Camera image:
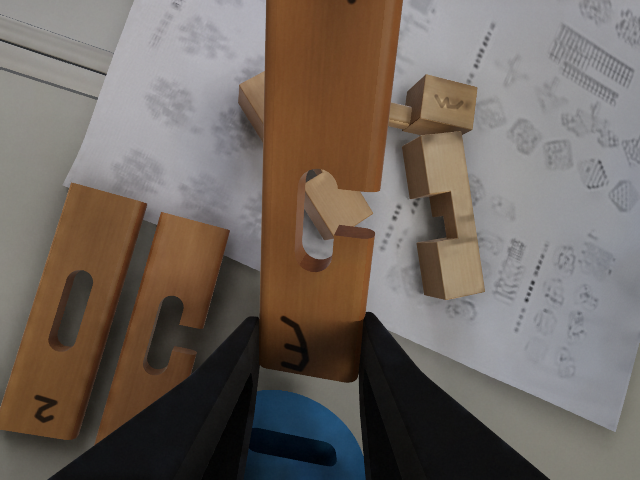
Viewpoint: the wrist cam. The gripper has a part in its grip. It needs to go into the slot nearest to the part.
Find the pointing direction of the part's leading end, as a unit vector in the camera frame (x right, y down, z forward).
[-0.07, 0.94, 0.34]
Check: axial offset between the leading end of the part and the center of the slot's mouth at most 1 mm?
no
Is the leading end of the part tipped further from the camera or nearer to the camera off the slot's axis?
further
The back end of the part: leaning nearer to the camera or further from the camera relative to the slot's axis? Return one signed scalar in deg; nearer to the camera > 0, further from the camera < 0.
5
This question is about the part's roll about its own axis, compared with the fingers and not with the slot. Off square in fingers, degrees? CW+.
+10°
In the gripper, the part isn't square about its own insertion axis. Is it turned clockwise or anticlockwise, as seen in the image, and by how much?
clockwise, 10°
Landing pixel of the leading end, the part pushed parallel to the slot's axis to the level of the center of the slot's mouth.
(276, 443)
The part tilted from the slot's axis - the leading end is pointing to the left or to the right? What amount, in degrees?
right, 15°
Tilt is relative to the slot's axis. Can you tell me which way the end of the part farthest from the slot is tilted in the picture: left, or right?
Left
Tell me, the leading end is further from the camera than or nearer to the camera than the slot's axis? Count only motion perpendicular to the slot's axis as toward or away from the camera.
nearer
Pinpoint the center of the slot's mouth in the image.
(292, 446)
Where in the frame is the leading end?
(308, 365)
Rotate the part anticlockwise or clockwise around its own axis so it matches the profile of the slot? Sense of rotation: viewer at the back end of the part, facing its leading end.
anticlockwise
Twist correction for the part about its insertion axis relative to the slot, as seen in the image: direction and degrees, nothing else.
counterclockwise 15°
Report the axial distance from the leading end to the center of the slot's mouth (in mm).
28.9 mm
